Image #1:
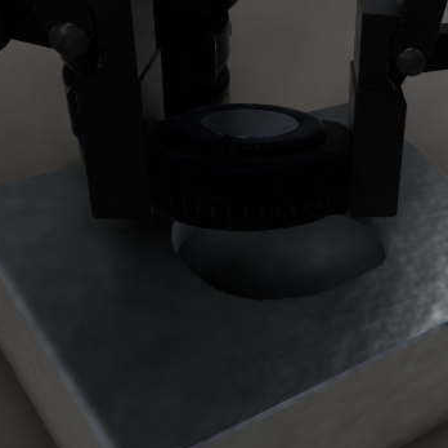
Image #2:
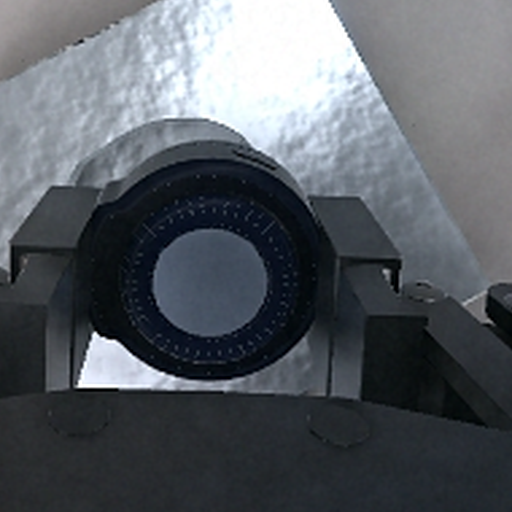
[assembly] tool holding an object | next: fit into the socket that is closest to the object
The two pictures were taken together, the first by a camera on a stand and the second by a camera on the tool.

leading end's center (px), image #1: (258, 194)
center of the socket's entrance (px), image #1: (287, 229)
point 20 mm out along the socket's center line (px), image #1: (290, 132)
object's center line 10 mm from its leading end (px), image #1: (257, 135)
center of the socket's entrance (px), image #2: (173, 226)
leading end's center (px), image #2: (202, 242)
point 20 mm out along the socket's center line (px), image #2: (163, 241)
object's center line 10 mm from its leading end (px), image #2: (202, 275)
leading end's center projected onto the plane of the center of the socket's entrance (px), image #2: (203, 237)
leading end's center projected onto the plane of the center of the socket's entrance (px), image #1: (258, 223)
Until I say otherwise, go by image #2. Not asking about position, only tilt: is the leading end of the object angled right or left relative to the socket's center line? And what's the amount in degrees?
left, 1°
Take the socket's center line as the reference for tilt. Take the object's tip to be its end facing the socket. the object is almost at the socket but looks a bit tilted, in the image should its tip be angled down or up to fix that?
its tip should be angled down.
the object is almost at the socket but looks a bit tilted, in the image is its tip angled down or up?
its tip is angled up.
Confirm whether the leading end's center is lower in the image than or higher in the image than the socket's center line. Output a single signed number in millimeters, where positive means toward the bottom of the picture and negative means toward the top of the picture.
1.5
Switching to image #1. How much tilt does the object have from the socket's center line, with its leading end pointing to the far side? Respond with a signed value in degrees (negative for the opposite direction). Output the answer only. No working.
-17
